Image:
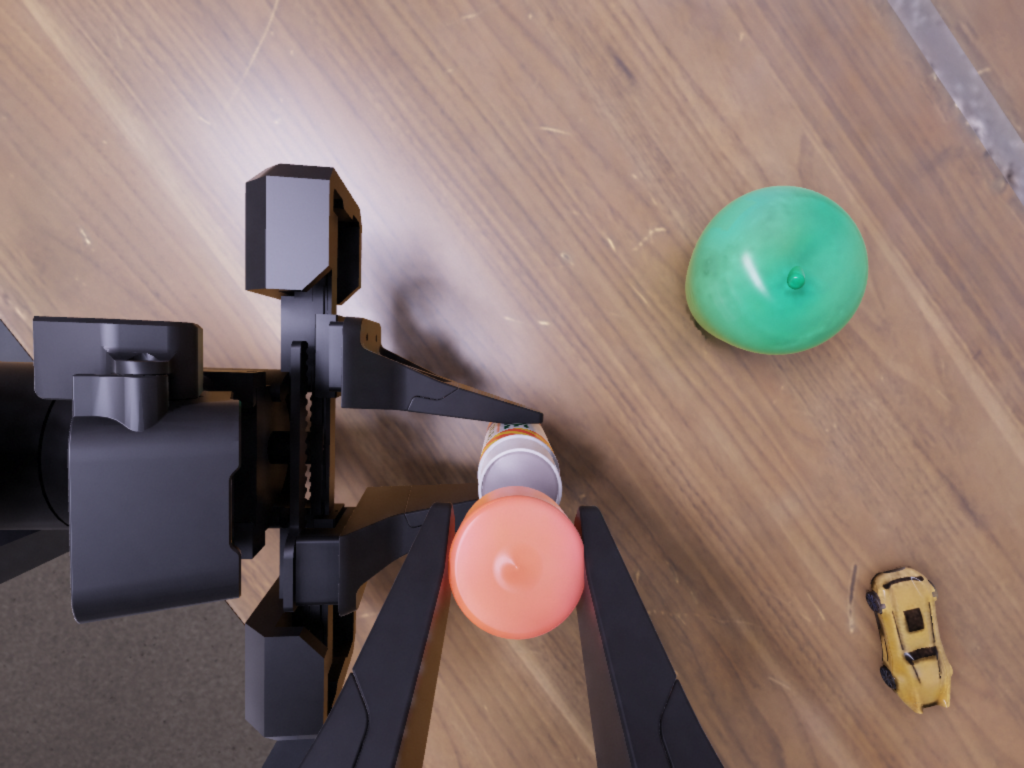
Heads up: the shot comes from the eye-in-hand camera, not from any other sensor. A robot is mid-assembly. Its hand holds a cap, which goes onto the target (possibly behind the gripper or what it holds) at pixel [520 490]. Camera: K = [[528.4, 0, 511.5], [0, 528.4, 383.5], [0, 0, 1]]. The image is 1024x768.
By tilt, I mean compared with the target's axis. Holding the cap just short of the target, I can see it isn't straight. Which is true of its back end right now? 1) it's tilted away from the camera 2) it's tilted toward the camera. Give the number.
2

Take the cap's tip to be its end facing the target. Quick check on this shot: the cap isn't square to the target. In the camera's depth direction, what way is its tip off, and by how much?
Away from the camera, 11°

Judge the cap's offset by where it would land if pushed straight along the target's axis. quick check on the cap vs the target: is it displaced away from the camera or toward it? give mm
away from the camera, 5 mm

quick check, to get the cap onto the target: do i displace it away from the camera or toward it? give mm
toward the camera, 5 mm

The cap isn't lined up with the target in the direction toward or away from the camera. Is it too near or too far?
Too far

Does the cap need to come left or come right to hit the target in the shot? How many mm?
Right, 2 mm
